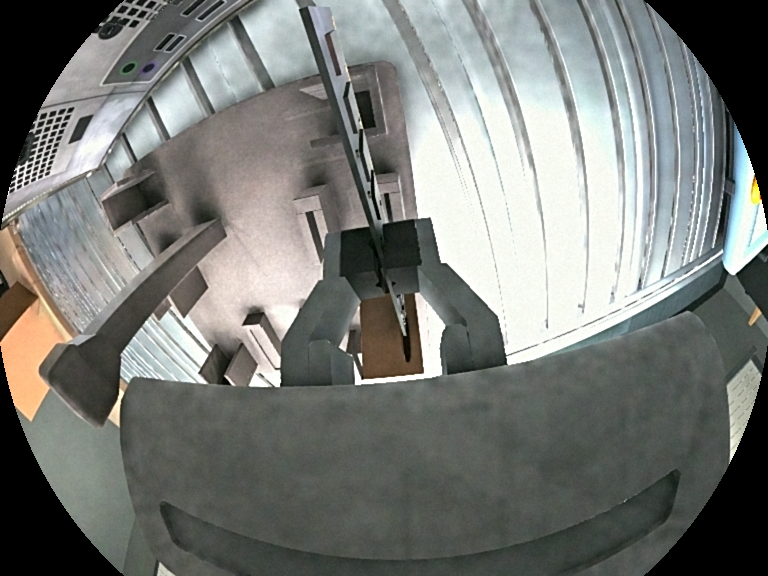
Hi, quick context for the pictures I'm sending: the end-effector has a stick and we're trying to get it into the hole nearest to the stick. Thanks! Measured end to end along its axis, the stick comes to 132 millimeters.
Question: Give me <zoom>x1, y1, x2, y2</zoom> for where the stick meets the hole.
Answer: <zoom>260, 130, 560, 430</zoom>
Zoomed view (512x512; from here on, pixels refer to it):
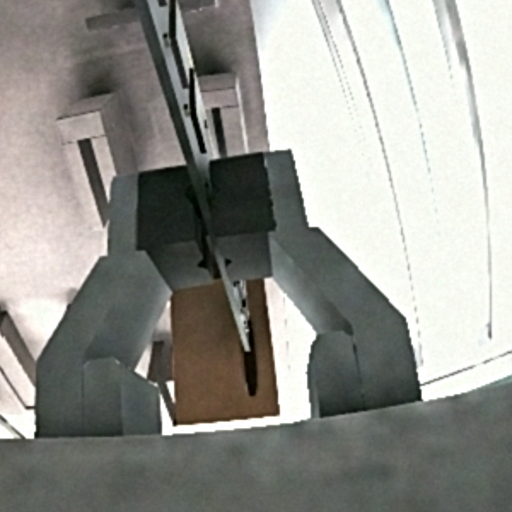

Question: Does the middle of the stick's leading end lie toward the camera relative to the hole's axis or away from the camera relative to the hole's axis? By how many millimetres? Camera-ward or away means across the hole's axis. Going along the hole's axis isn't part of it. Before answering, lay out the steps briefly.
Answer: Leading end at (243, 305), hole at (246, 345)
Gap along the axis ≈ 2.7 mm
Pushed straight in, it lands at (244, 308)
Its miss has a component of 36.5 px away from the camera
Scale that way ≈ 3.02 px/mm
Offset = 36.5 / 3.02 = 12.1 mm
Answer: Away, 12.1 mm

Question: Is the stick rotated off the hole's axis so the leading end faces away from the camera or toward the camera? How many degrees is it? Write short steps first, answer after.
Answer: If it were straight, the stick would be seen about 21° from end-on
It's seen about 26° from end-on
Its tail end leans 26 - 21 = 5° away from the camera, so its leading end points toward the camera
Answer: Toward, 5°
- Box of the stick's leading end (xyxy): [236, 264, 250, 351]
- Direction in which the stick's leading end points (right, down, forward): [0.18, 0.49, 0.85]
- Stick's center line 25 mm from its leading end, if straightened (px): (234, 273)
